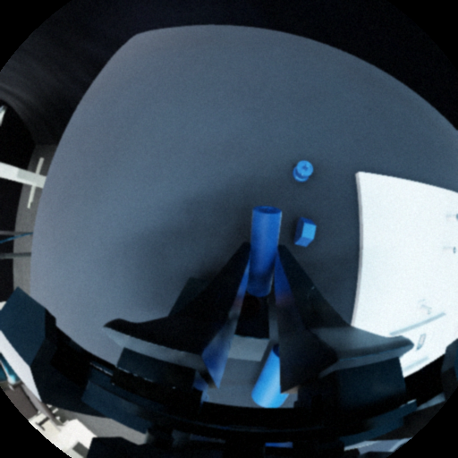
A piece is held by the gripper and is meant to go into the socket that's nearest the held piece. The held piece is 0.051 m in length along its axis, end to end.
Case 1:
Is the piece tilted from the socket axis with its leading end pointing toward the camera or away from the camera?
away

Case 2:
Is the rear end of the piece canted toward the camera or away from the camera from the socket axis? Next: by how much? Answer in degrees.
toward, 2 degrees
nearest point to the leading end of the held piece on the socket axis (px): (251, 284)
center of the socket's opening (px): (247, 304)
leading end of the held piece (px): (258, 290)
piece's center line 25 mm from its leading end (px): (262, 254)
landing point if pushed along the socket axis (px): (253, 310)

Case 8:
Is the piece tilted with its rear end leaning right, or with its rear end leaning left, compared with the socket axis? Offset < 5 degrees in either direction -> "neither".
neither

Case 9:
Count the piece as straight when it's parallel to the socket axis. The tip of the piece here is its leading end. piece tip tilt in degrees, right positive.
4

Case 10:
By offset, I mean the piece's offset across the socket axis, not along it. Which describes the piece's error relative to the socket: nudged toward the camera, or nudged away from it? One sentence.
It's nudged toward the camera.

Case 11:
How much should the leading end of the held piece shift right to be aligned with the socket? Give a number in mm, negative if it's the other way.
-5.0

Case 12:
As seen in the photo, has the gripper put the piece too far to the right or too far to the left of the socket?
It has put it too far to the right.
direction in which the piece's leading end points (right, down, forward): [-0.02, 0.93, 0.37]
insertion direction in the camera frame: [-0.10, 0.93, 0.35]
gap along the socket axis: 17.2 mm
